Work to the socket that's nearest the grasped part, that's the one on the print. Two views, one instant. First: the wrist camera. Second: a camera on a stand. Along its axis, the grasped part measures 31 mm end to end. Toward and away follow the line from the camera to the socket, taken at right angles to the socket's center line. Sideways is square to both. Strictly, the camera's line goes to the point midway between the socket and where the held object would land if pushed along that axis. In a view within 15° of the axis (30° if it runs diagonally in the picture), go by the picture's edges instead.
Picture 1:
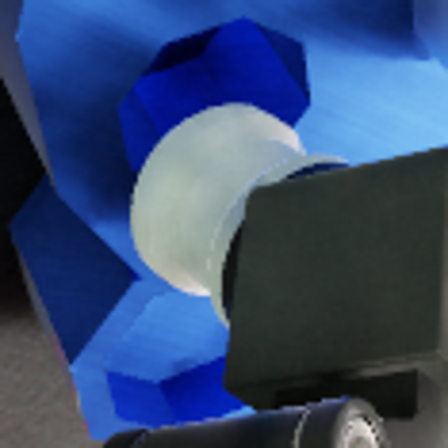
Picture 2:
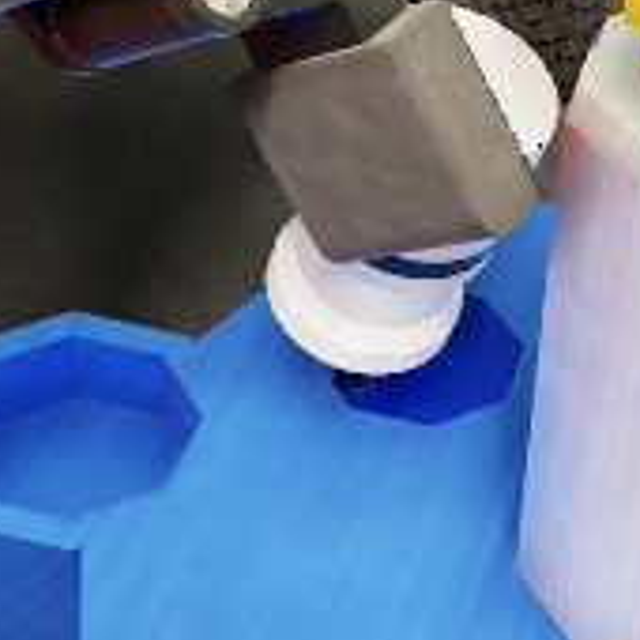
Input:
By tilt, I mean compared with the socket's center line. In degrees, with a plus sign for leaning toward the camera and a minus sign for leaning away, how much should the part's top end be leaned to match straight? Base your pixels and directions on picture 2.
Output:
-9°
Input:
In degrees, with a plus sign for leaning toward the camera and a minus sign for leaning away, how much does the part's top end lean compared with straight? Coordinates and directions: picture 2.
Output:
+9°
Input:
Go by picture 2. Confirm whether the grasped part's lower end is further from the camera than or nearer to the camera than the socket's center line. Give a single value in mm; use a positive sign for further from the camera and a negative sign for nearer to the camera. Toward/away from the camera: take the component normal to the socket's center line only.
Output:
0.9
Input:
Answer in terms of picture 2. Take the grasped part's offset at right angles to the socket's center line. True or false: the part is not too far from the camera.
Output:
False
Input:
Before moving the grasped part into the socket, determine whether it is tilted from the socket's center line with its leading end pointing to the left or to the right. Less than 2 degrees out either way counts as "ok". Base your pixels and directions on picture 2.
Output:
left
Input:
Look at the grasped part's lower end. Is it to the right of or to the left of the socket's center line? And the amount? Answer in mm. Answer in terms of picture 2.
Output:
left, 6.1 mm
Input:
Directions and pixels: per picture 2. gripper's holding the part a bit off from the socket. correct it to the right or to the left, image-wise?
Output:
to the right
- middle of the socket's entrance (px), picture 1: (218, 106)
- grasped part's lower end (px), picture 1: (204, 187)
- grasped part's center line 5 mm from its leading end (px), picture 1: (235, 208)
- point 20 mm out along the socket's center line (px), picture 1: (301, 238)
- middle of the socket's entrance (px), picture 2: (419, 351)
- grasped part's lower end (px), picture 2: (356, 303)
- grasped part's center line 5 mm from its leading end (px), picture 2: (371, 271)
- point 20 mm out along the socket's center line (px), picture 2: (429, 186)
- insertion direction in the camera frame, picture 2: [-0.07, 0.76, 0.64]
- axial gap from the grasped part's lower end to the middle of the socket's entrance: 4.9 mm
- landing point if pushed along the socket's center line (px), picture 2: (355, 342)
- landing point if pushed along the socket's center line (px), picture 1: (186, 156)
